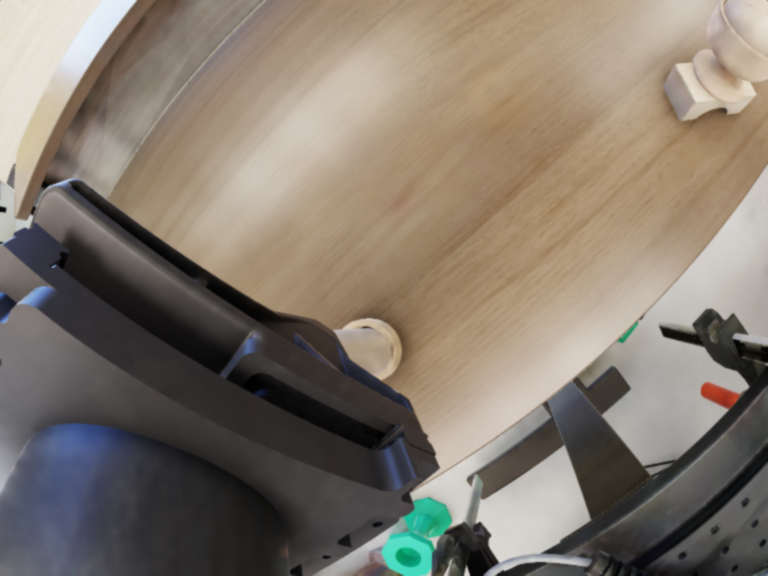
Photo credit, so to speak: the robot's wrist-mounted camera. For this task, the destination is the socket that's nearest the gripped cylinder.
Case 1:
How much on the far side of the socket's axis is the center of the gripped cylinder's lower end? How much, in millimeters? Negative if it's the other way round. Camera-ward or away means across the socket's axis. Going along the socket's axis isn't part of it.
-3.5
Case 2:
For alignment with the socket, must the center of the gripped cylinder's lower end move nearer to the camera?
no
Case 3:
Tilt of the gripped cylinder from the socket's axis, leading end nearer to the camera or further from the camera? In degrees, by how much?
further, 1°
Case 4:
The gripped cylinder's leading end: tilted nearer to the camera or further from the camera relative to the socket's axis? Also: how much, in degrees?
further, 1°
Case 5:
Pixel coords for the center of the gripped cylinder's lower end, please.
[368, 352]
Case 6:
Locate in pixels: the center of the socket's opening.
[363, 352]
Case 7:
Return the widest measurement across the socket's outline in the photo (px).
53 px
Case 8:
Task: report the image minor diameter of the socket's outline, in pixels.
48 px
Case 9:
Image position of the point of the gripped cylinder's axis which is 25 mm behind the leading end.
[351, 355]
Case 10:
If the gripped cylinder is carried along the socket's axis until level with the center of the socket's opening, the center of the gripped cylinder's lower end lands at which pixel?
[368, 352]
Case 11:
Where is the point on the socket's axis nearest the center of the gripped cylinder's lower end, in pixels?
[363, 352]
